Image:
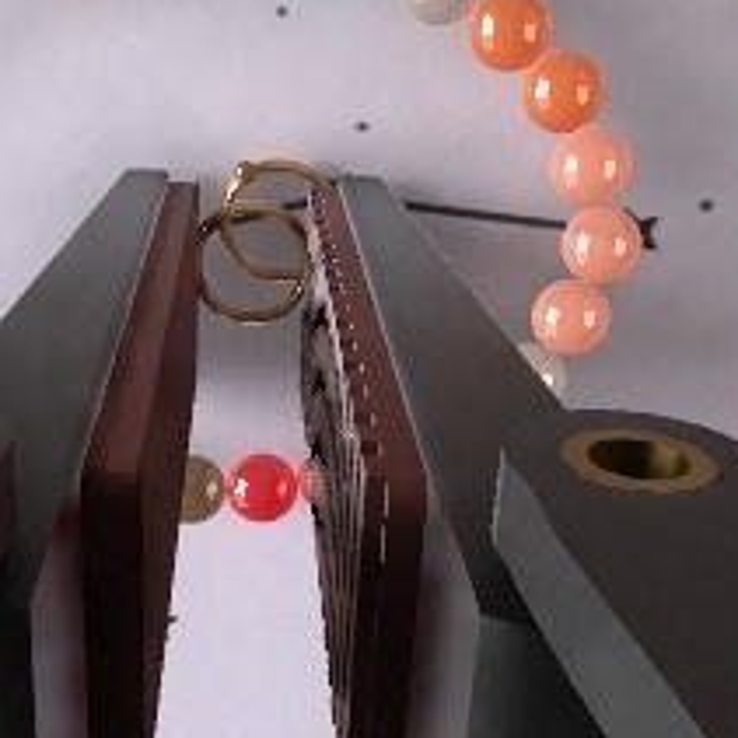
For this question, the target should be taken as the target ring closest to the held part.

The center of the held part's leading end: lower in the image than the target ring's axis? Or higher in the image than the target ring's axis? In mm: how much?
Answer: Lower, 3.6 mm
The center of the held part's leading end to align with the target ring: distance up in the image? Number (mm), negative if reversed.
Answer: 3.6
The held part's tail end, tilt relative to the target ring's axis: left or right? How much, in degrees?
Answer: Can't tell exactly from this view: somewhere between 3.0 deg left and 26.0 deg right. I'd look again from closer, or from another side.
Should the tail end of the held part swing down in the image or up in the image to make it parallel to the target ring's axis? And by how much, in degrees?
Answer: Unclear from this view: somewhere between 18.0 deg up and 11.0 deg down. A closer look or another angle would help.
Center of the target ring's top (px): (277, 220)
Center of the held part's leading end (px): (255, 258)
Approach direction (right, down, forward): [0.05, -0.39, 0.92]
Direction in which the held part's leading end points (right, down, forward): [-0.02, -0.40, 0.92]
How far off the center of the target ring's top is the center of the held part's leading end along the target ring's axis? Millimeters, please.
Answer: Can't tell exactly when looking along the axis: probably 0 to 12 mm. A look from the side would settle it.
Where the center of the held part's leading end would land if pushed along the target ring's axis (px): (256, 254)
